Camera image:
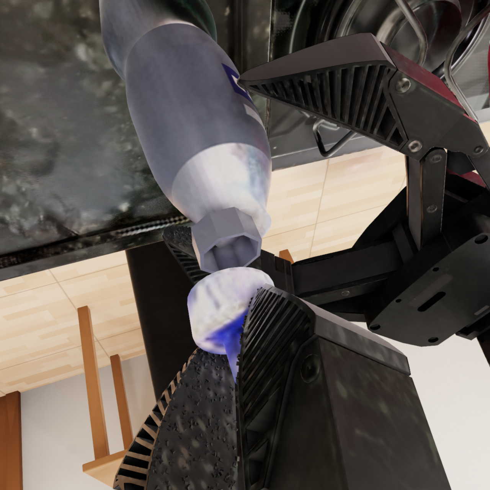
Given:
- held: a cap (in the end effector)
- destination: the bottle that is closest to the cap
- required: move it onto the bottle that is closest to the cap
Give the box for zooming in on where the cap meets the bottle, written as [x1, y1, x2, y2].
[130, 170, 320, 360]
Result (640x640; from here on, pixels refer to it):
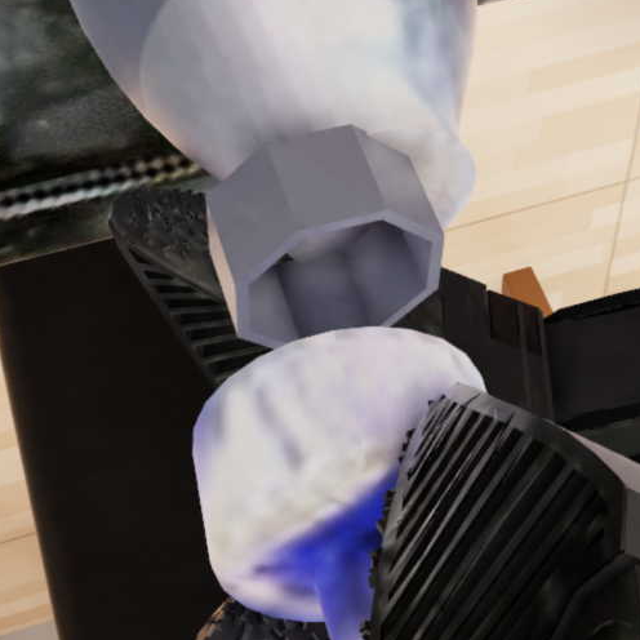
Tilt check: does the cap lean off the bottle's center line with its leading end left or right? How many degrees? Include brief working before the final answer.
Leading end at (339, 418)
10 mm back along its center line: (359, 501)
If it were straight, that would be at (369, 503)
The difference has a component of 9.0 px left
At about 10.35 px/mm, that's 9.0 / 10.35 = 0.9 mm
Its tail end leans asin(0.9 / 10) = 5° that way, so its leading end points right
Answer: 5 degrees right
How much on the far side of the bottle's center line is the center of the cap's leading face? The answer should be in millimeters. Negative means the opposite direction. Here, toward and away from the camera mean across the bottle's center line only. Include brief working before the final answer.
Leading end at (339, 418), bottle at (341, 286)
Gap along the axis ≈ 14.8 mm
Pushed straight on, it lands at (297, 303)
Its miss has a component of 0.5 px farther from the camera
Scale that way ≈ 5.19 px/mm
Offset = 0.5 / 5.19 = 0.1 mm
Answer: 0.1
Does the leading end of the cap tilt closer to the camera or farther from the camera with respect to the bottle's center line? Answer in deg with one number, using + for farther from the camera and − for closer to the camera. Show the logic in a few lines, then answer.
If it were straight, the cap would be seen about 61° from end-on
It's seen about 56° from end-on
Its tail end leans 61 - 56 = 5° closer to the camera, so its leading end points farther from the camera
Answer: 5
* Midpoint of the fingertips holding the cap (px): (353, 449)
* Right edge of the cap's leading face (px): (481, 375)
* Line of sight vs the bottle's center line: 56 degrees
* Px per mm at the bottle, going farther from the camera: 5.2
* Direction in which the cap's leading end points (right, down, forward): [-0.22, -0.74, 0.64]
